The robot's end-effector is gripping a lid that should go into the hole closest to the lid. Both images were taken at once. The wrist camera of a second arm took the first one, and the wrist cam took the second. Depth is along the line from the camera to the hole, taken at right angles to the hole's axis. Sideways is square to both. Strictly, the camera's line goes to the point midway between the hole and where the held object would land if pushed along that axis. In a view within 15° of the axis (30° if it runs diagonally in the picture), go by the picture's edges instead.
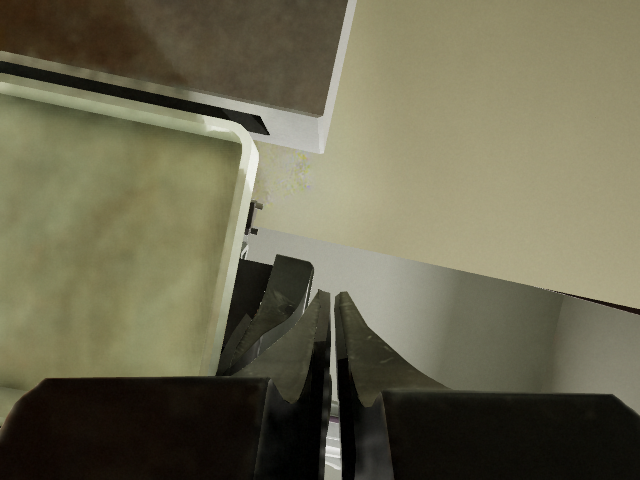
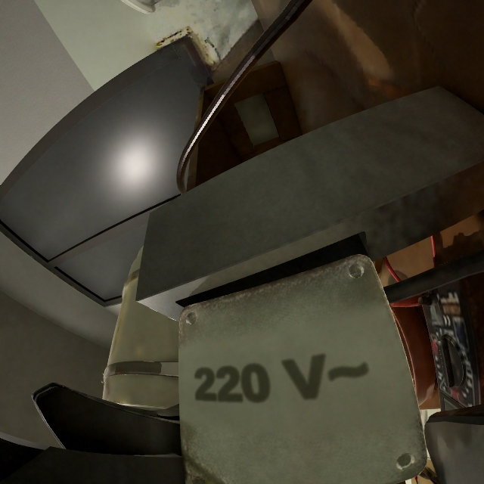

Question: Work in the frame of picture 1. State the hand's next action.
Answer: Turn the lid 3° anticlockwise, as seen from its rear end. Shift the lid 1.1 mm to the right and 2.2 mm further from the camera. Then push it straight in.
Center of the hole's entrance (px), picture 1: (107, 93)
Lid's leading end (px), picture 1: (100, 101)
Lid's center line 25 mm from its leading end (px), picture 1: (81, 200)
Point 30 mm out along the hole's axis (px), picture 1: (82, 208)
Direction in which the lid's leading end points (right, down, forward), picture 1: [0.19, -0.98, -0.01]
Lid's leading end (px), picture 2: (271, 290)
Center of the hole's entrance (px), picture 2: (268, 281)
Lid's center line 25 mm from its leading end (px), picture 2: (281, 350)
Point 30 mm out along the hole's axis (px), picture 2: (281, 354)
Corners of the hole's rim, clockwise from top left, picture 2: (173, 301), (365, 230), (368, 254), (197, 314)
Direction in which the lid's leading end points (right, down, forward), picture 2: [-0.09, -0.78, 0.63]
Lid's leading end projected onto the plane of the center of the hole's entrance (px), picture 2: (270, 284)
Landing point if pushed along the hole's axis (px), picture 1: (102, 89)
